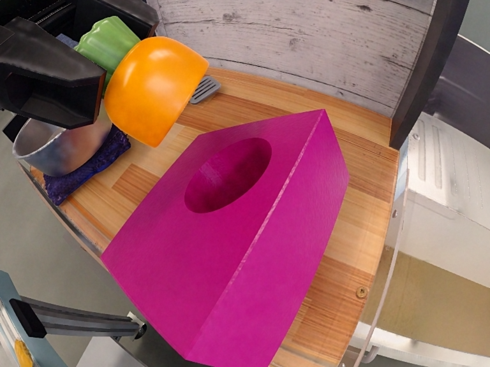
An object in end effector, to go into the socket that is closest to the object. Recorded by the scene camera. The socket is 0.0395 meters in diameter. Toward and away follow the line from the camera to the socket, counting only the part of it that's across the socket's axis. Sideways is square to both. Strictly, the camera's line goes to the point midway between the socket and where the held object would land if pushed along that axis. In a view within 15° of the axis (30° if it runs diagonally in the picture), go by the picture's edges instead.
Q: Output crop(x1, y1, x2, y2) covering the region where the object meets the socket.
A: crop(0, 0, 300, 300)
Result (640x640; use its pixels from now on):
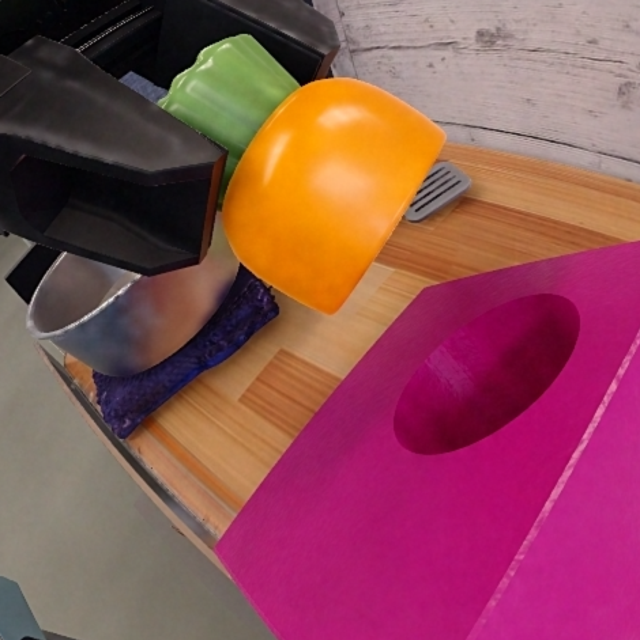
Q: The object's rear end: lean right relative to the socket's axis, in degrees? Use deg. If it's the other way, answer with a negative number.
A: -21
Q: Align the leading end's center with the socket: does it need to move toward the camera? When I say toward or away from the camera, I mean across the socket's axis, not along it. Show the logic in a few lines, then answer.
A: Leading end at (387, 223), socket at (481, 365)
Gap along the axis ≈ 28.4 mm
Pushed straight in, it lands at (476, 341)
Its miss has a component of 21.5 px away from the camera
Scale that way ≈ 2.36 px/mm
Offset = 21.5 / 2.36 = 9.1 mm
Answer: Yes
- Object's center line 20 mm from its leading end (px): (290, 165)
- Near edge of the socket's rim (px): (518, 416)
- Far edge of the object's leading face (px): (384, 217)
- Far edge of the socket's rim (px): (456, 331)
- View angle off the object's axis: 86°
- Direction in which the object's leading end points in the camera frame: [0.77, 0.44, 0.45]
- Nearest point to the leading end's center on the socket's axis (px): (382, 237)
